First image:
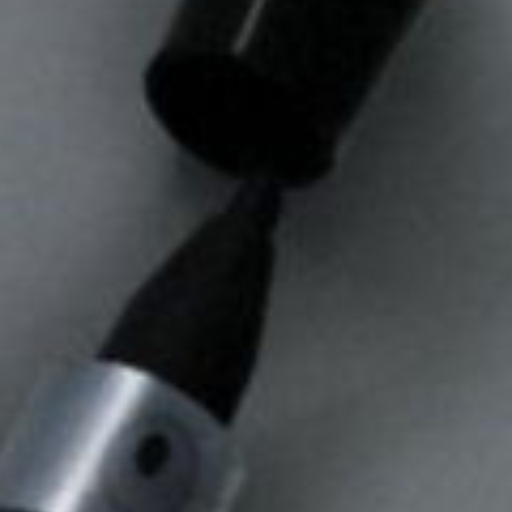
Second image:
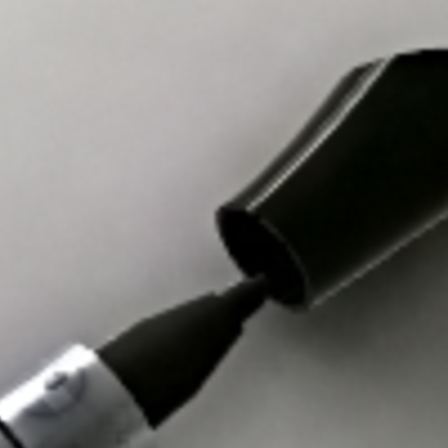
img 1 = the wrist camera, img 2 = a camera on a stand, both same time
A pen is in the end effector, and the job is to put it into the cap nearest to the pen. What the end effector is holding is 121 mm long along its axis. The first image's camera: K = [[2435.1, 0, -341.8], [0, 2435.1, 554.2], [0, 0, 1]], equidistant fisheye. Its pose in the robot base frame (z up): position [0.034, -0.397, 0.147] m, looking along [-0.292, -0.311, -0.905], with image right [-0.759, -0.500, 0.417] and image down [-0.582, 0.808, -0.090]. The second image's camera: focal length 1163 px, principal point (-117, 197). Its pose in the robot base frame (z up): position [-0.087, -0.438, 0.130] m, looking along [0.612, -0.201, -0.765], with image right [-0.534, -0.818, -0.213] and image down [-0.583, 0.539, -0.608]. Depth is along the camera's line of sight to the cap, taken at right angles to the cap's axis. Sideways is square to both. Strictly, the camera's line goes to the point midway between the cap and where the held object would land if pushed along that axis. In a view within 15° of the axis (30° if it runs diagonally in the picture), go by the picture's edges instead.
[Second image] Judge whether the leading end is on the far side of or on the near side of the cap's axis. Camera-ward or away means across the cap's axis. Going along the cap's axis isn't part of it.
near side
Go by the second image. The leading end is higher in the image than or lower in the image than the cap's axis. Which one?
lower
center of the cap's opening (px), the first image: (238, 118)
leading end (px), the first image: (273, 170)
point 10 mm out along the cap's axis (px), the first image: (183, 220)
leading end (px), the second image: (268, 280)
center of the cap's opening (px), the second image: (263, 257)
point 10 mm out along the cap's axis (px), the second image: (199, 305)
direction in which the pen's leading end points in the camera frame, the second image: [0.81, -0.55, 0.21]
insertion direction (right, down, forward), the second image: [0.81, -0.55, 0.19]
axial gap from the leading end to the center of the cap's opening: 2.7 mm
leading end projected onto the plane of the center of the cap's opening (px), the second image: (286, 267)
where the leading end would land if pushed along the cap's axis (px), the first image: (287, 143)
